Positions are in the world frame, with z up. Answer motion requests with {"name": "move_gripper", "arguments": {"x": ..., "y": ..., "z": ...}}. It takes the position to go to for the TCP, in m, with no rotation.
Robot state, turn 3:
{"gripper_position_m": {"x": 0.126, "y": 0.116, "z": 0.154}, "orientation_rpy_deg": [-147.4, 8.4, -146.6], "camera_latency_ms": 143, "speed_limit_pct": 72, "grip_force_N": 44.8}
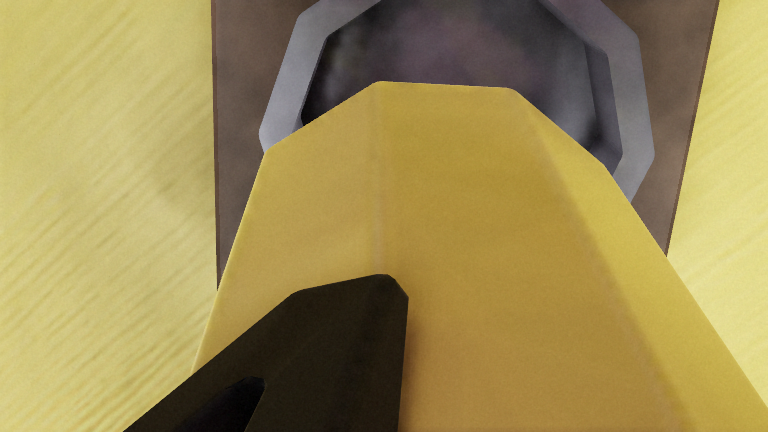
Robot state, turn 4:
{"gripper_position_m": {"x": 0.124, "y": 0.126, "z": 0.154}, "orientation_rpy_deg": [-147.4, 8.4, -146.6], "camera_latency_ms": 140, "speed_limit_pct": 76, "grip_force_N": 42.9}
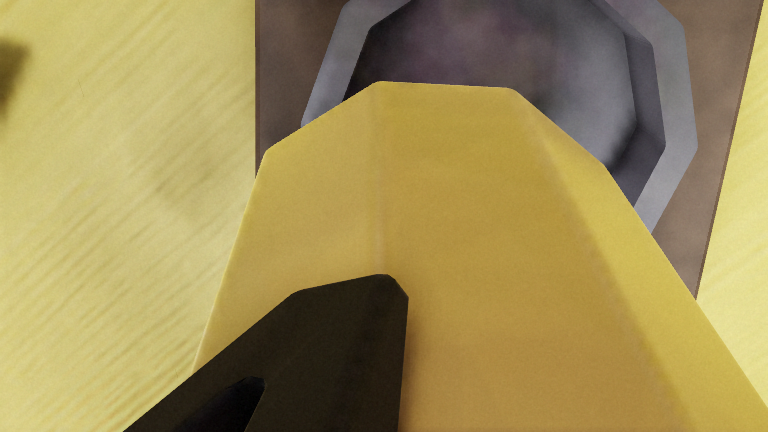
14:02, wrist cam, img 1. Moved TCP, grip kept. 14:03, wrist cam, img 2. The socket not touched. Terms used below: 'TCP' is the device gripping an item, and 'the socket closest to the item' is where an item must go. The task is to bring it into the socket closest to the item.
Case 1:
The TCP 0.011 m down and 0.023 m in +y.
{"name": "move_gripper", "arguments": {"x": 0.124, "y": 0.149, "z": 0.143}}

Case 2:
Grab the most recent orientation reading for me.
[-147.4, 8.4, -146.6]
